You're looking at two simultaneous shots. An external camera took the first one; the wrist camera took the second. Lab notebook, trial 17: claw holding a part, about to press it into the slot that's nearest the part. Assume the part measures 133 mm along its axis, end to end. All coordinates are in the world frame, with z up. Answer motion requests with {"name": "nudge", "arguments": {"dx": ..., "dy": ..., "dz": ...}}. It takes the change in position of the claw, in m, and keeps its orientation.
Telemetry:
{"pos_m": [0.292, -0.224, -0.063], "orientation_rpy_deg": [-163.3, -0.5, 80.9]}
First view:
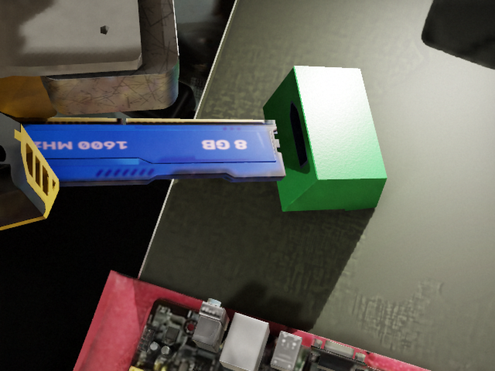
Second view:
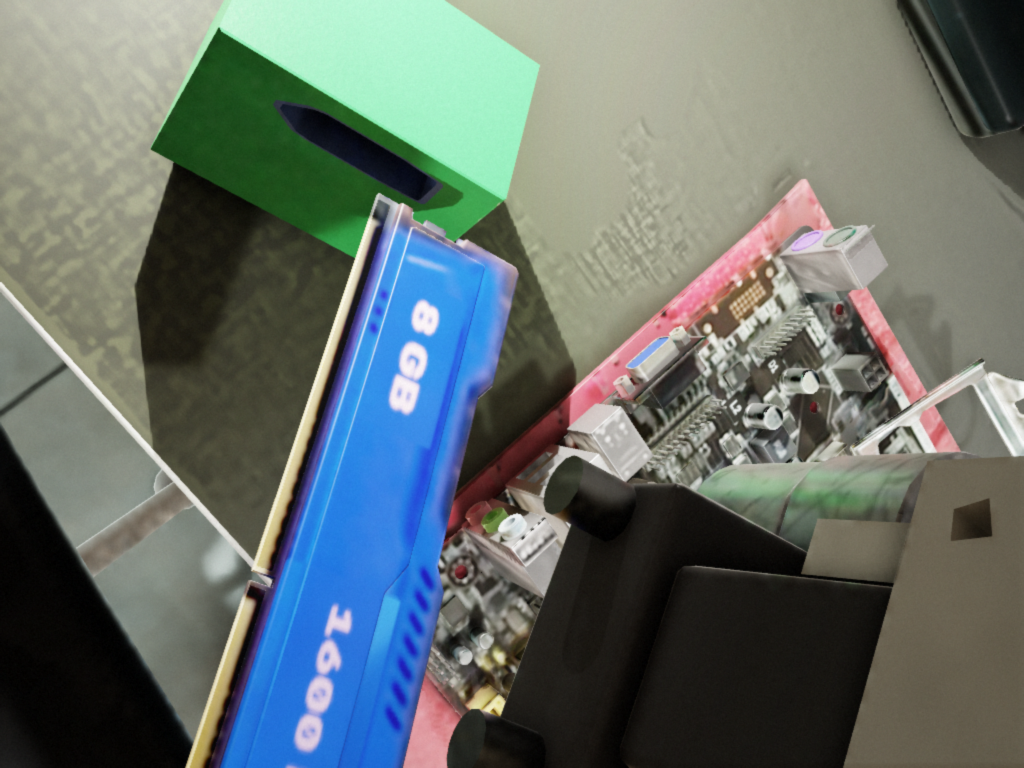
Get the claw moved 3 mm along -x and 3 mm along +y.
{"name": "nudge", "arguments": {"dx": -0.003, "dy": 0.003, "dz": 0.000}}

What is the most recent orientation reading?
[-163.3, -0.5, 80.9]
